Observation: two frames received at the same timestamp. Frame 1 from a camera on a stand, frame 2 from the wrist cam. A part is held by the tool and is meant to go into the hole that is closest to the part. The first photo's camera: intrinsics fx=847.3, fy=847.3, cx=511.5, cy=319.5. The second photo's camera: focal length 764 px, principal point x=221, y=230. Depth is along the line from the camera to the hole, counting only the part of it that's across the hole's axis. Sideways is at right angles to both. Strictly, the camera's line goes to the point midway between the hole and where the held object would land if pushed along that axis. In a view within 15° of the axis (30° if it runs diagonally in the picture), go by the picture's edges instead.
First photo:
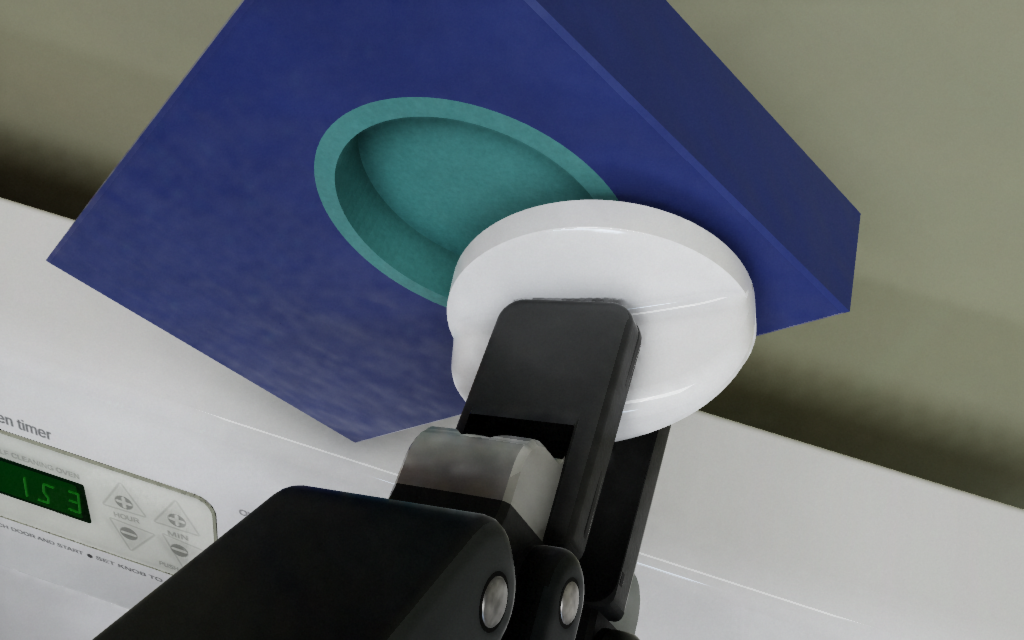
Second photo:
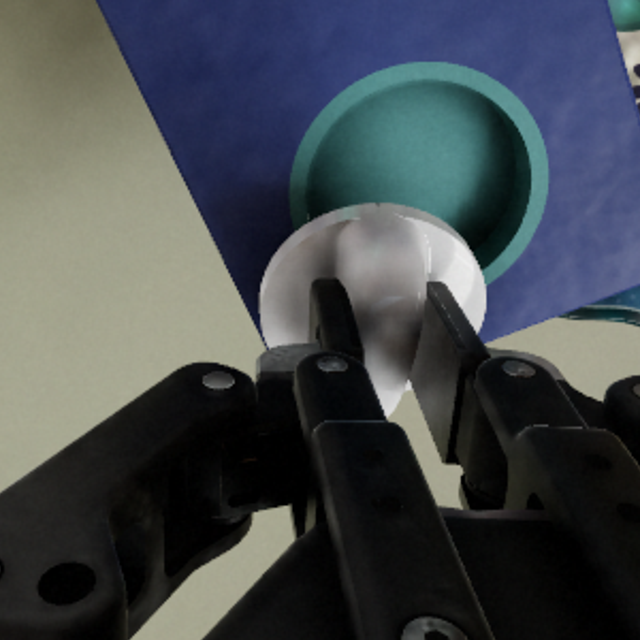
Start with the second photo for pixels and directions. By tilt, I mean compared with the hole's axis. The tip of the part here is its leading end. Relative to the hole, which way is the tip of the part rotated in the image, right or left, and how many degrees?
Right, 5 degrees
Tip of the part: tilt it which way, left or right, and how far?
5° to the left
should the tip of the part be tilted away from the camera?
yes
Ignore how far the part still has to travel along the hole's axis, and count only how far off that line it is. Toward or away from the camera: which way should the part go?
Toward the camera
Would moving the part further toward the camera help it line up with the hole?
Yes
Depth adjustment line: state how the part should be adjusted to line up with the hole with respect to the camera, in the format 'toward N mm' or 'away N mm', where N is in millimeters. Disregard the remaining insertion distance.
toward 14.4 mm
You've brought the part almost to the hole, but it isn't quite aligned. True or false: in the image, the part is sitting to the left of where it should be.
True
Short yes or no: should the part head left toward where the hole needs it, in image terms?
No
